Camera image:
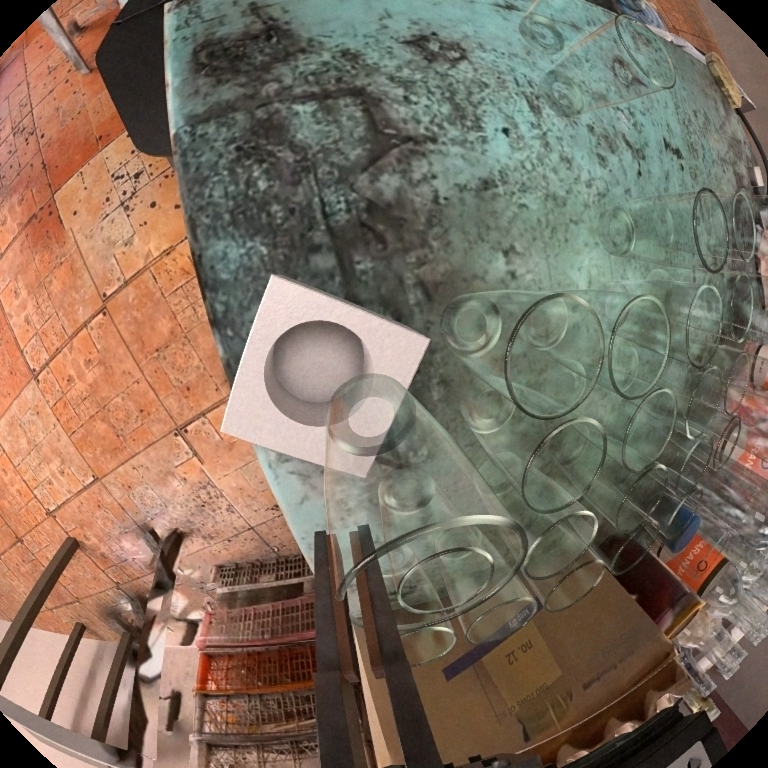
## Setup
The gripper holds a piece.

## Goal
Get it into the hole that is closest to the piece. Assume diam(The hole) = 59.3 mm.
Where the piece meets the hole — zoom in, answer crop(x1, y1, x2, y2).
crop(140, 160, 580, 600)
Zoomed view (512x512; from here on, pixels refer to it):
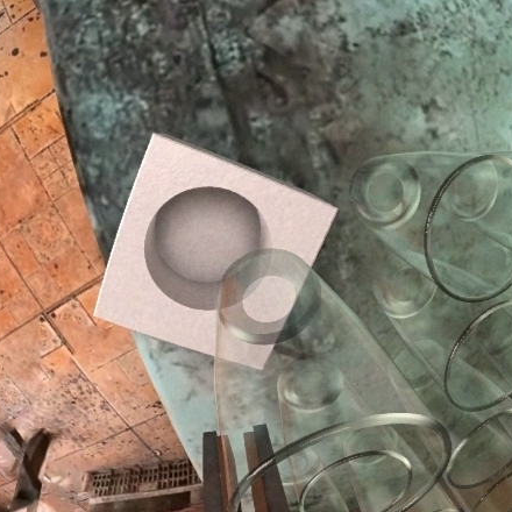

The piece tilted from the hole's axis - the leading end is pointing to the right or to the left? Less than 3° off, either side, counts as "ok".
ok

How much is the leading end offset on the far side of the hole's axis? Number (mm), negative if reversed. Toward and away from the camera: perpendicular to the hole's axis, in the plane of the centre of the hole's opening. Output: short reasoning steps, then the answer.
Leading end at (266, 293), hole at (208, 251)
Gap along the axis ≈ 10.7 mm
Pushed straight in, it lands at (263, 285)
Its miss has a component of 46.1 px further from the camera
Scale that way ≈ 2.02 px/mm
Offset = 46.1 / 2.02 = 22.8 mm
Answer: 22.8

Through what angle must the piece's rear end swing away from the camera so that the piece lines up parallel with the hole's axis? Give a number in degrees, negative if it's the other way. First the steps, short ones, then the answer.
If it were straight, the piece would be seen about 24° from end-on
It's seen about 32° from end-on
Its rear end leans 32 - 24 = 8° further from the camera, so its leading end points nearer to the camera
Answer: -8
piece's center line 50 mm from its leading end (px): (294, 363)
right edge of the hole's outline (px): (270, 236)
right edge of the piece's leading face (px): (314, 281)
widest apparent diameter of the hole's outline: 128 px
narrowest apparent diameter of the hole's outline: 123 px
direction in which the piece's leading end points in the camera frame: [-0.23, -0.43, 0.87]
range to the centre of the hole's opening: 18.6 cm
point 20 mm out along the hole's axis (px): (208, 264)
